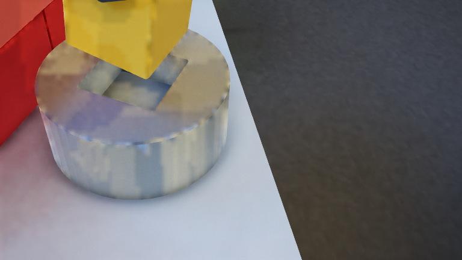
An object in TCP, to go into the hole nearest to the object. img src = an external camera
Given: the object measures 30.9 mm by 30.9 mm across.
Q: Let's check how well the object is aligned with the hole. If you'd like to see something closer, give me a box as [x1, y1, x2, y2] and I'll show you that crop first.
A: [40, 0, 280, 240]
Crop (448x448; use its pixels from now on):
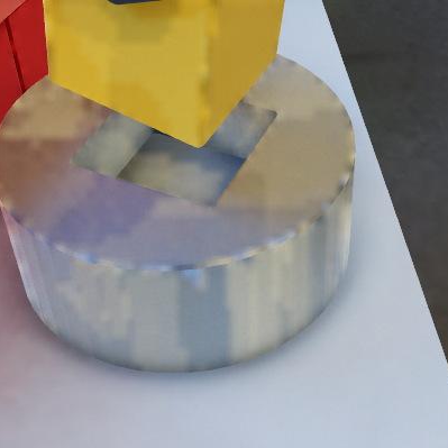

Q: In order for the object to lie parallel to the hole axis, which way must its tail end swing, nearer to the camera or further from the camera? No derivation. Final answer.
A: further

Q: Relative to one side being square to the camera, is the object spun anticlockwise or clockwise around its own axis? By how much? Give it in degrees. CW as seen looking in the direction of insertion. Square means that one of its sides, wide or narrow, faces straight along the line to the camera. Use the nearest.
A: clockwise, 28°

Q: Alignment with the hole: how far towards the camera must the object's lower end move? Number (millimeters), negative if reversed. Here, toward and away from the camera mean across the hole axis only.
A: -4.4

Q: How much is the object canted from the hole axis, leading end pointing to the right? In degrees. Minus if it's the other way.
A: -7

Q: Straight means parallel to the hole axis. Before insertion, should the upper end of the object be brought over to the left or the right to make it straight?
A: left
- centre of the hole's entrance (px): [176, 136]
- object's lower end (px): [167, 67]
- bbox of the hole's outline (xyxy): [66, 75, 279, 207]
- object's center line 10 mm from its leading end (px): [169, 24]
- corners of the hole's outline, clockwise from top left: [146, 75], [279, 112], [212, 207], [66, 163]
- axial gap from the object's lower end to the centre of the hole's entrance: 20.4 mm
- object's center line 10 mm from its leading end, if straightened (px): [162, 20]
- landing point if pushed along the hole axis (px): [176, 150]
